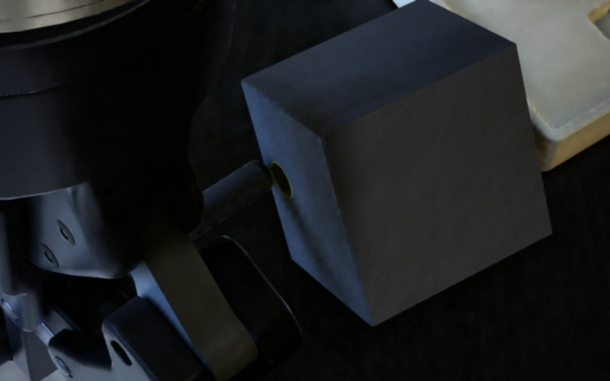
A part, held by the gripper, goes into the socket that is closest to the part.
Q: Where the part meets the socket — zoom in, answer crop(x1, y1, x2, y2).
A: crop(160, 110, 340, 290)
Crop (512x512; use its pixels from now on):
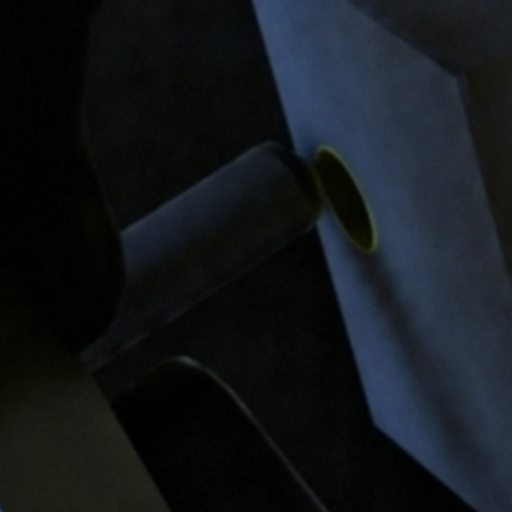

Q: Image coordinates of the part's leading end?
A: (309, 170)

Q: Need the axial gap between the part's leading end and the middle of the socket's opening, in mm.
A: 1

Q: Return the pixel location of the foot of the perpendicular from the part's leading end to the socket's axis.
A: (335, 204)

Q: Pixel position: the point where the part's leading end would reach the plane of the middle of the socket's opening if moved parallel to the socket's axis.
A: (319, 166)

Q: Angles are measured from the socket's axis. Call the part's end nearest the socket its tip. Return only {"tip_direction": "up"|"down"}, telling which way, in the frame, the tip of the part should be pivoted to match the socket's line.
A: {"tip_direction": "down"}

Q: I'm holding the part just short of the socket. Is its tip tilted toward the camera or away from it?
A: Away from the camera.

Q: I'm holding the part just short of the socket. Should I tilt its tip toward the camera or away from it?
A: Toward the camera.

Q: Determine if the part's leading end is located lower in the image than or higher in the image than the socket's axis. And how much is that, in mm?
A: 4 mm higher

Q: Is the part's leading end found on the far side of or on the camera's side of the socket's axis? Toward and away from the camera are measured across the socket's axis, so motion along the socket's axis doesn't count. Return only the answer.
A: Far side

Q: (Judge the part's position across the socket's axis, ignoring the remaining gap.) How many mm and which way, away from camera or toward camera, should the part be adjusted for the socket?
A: 3 mm toward the camera.
